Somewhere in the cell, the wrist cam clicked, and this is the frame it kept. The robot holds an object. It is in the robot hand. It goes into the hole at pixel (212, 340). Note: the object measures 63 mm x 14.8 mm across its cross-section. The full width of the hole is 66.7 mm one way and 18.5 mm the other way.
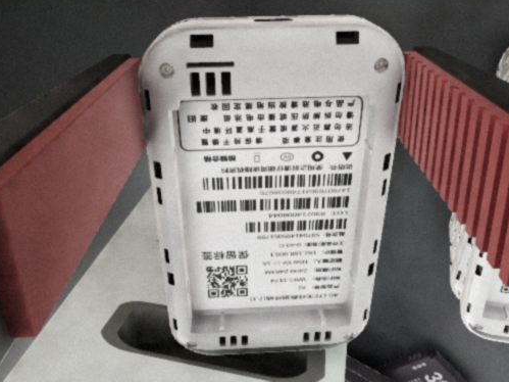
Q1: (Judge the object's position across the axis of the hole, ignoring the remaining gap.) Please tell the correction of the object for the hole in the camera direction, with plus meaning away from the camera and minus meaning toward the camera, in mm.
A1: +3.6 mm

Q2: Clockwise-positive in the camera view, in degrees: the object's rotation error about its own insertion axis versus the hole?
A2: -16°

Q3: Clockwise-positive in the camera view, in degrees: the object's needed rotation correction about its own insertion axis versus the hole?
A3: 16°

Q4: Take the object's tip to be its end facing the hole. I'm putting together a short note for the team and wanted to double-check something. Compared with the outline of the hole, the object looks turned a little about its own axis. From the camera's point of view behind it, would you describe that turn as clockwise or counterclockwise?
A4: Counterclockwise

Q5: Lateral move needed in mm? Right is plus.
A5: -19.3 mm

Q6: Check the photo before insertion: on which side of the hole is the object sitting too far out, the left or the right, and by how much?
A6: The right, 19.3 mm
